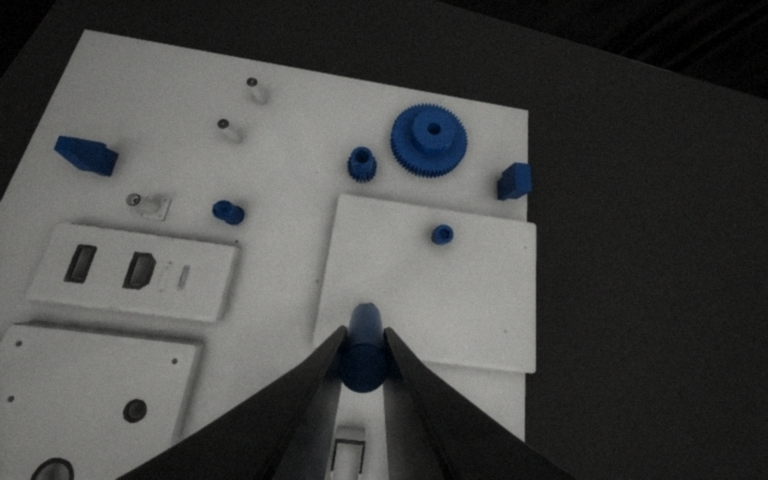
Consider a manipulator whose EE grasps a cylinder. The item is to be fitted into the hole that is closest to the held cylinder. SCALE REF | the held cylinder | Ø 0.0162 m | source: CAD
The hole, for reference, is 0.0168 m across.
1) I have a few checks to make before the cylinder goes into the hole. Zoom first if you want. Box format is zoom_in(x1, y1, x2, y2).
zoom_in(300, 310, 410, 420)
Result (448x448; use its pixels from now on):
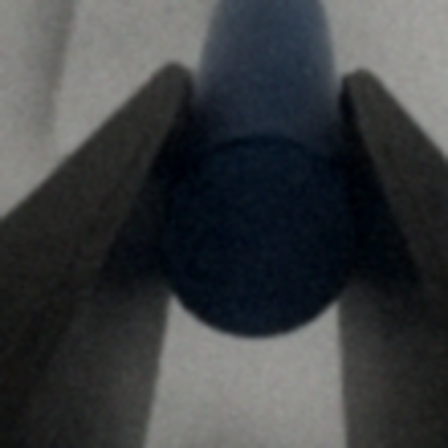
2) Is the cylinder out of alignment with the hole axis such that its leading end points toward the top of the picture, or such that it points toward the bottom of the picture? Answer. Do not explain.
up
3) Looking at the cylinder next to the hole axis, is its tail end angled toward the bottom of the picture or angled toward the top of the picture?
down
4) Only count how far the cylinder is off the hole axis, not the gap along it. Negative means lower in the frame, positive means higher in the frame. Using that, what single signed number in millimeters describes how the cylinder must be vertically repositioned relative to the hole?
-2 mm
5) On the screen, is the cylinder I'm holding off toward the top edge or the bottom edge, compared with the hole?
top
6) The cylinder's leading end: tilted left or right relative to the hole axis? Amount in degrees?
1° right
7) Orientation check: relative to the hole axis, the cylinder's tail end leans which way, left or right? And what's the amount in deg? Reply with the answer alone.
1° left
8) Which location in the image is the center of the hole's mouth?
(268, 20)
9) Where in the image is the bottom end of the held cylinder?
(268, 32)
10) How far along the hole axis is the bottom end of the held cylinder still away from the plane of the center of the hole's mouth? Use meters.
Can't tell exactly when looking along the axis: about 0.017 to 0.034 m. A look from the side would help.
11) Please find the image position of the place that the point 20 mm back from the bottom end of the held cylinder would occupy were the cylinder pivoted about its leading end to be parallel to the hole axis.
(269, 58)
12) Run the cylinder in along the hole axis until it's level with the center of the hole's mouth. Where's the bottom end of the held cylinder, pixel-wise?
(268, 6)
